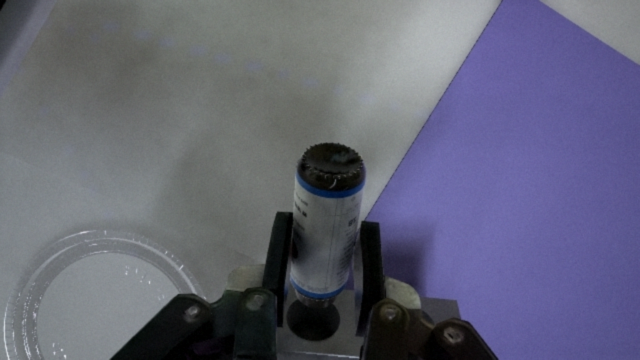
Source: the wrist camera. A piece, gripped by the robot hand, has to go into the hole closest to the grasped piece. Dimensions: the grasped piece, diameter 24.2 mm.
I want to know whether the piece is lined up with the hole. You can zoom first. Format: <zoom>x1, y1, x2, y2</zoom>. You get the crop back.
<zoom>200, 10, 550, 360</zoom>
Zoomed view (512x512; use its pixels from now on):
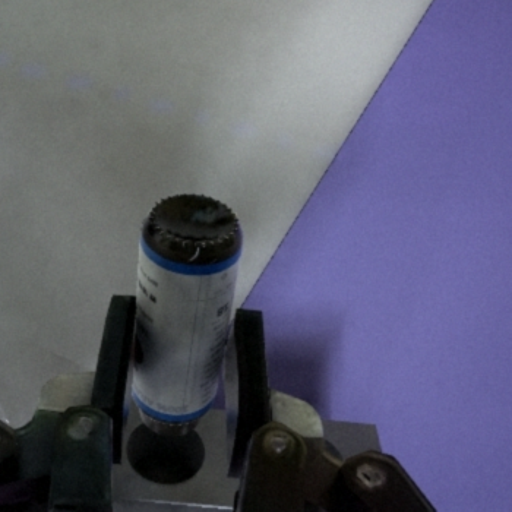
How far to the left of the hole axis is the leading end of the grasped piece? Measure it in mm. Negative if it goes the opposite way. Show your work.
Leading end at (170,410), hole at (165,449)
Gap along the axis ≈ 23.4 mm
Pushed straight in, it lands at (164,459)
Its miss has a component of 0.1 px to the left
Scale that way ≈ 3.18 px/mm
Offset = 0.1 / 3.18 = 0.0 mm
Final answer: 0.0
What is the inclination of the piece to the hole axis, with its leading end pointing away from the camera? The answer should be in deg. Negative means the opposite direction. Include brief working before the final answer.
If it were straight, the piece would be seen about 40° from end-on
It's seen about 38° from end-on
Its rear end leans 40 - 38 = 2° nearer to the camera, so its leading end points further from the camera
Final answer: 2
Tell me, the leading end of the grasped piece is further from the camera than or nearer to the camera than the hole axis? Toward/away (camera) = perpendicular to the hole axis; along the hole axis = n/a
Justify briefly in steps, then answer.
Leading end at (170,410), hole at (165,449)
Gap along the axis ≈ 23.4 mm
Pushed straight in, it lands at (164,459)
Its miss has a component of 9.7 px nearer to the camera
Scale that way ≈ 2.66 px/mm
Offset = 9.7 / 2.66 = 3.6 mm
Final answer: nearer
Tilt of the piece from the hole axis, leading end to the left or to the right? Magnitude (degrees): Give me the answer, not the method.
0°
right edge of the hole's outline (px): (204,455)
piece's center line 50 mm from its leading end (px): (186,283)
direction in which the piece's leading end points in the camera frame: [-0.08, 0.78, 0.63]
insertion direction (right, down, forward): [-0.09, 0.80, 0.60]
